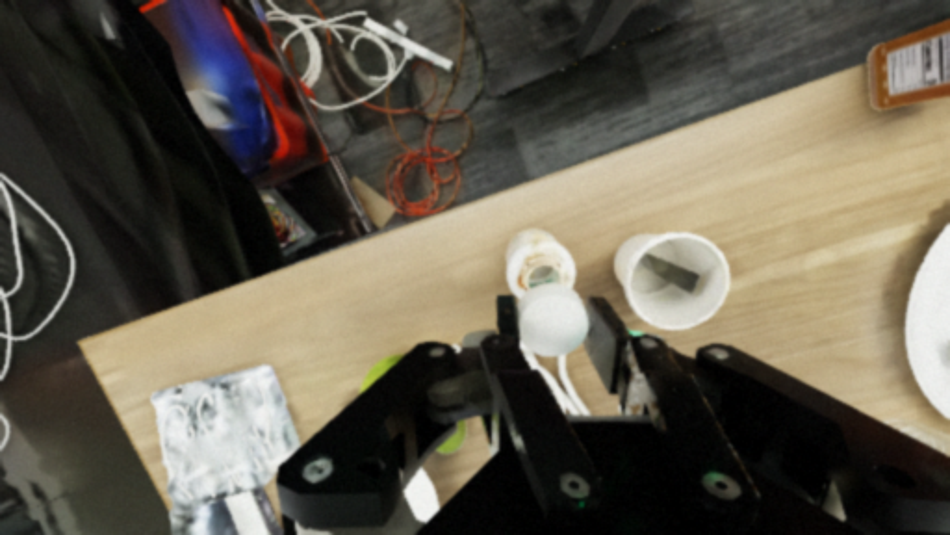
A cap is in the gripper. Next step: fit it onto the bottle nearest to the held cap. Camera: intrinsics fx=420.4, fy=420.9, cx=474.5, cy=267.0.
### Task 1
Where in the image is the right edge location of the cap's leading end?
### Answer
(583, 313)

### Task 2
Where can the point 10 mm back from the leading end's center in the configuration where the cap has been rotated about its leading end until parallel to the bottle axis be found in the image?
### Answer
(551, 321)

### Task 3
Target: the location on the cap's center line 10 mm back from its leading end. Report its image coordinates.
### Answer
(552, 326)

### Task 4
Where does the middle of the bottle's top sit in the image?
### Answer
(544, 282)

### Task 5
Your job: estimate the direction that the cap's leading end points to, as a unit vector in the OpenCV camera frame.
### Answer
[0.02, -0.38, 0.93]

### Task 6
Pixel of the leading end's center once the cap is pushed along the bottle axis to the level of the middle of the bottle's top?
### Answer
(536, 275)

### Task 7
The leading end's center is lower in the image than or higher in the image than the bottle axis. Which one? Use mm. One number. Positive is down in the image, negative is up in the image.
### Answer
-4.0

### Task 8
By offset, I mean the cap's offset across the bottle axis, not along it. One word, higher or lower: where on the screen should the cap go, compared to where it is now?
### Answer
lower

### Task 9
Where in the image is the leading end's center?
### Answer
(549, 313)

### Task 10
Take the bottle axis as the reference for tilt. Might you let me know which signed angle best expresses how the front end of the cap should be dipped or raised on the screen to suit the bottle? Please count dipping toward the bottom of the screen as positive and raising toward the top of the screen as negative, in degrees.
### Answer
+11°

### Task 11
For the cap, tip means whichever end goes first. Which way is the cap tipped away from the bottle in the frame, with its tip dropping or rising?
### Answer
rising
